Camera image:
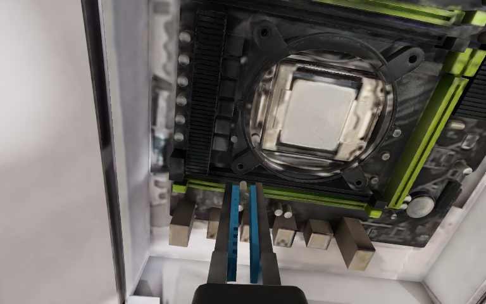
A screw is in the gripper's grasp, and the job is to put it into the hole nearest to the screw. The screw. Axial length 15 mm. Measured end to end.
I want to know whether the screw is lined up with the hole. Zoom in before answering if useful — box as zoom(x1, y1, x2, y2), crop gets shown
zoom(180, 130, 280, 230)
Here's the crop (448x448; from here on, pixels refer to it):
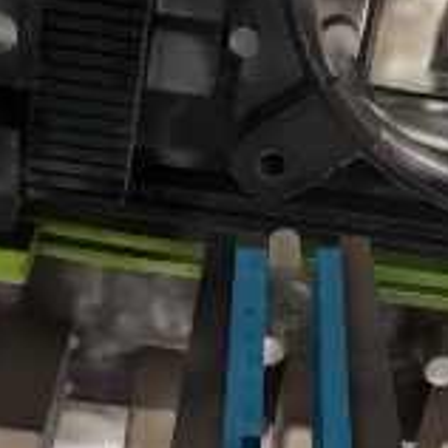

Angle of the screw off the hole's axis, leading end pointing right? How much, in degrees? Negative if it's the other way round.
-1
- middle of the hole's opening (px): [272, 165]
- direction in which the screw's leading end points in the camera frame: [-0.01, -0.46, 0.89]
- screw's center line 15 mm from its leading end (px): [285, 306]

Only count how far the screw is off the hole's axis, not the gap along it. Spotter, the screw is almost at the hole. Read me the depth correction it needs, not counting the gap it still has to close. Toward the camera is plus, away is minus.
+5.7 mm

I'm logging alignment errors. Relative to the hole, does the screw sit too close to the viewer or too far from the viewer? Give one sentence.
It sits too far from the viewer.

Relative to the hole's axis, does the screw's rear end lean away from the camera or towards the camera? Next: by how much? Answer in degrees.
0 degrees
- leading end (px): [284, 238]
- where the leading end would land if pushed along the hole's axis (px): [284, 199]
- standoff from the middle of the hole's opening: 1.00 cm
